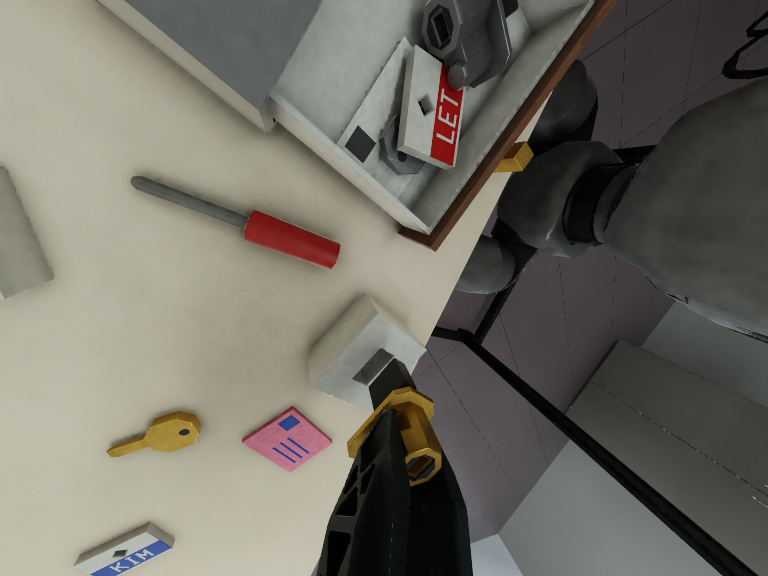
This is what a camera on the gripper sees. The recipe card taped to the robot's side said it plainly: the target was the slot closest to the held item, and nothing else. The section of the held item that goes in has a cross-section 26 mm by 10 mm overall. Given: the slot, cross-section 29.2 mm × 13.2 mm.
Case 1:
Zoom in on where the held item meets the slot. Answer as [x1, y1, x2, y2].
[260, 270, 500, 510]
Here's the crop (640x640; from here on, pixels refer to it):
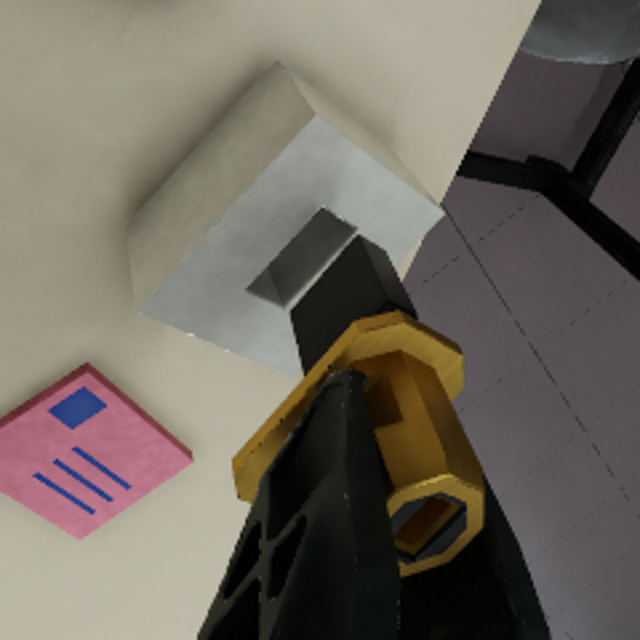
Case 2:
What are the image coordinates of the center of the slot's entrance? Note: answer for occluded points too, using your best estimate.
(302, 258)
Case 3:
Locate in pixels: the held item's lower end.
(336, 280)
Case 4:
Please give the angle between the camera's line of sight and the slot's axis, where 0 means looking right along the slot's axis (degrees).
45°
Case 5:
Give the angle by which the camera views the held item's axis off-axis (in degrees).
41°
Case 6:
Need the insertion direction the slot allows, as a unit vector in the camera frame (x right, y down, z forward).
[-0.35, -0.38, 0.86]
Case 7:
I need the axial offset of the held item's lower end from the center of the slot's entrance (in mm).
18.7 mm
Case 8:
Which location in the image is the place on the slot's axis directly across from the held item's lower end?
(327, 310)
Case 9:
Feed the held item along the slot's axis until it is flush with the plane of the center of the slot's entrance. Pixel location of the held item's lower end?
(310, 230)
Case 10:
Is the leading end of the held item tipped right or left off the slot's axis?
right
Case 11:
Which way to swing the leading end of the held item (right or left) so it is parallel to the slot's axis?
left
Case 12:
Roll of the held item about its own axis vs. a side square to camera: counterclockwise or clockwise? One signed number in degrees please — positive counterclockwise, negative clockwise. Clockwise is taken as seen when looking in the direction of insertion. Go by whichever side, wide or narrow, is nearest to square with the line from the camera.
34
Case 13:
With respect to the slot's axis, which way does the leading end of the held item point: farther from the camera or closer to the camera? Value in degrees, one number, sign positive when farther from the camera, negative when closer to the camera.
7
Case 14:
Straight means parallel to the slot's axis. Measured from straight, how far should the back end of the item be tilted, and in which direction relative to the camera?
7°, away from the camera
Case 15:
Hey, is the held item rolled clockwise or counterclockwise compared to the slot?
counterclockwise
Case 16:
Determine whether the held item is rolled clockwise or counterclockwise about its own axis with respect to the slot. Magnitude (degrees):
counterclockwise, 4°
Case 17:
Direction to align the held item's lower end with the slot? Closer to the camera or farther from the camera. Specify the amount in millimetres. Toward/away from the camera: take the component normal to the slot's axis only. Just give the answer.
farther, 7.3 mm
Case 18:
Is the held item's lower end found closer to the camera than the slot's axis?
yes
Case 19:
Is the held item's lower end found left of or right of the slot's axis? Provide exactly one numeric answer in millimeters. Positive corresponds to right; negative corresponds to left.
5.1
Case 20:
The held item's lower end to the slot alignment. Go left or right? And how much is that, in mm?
left, 5.1 mm
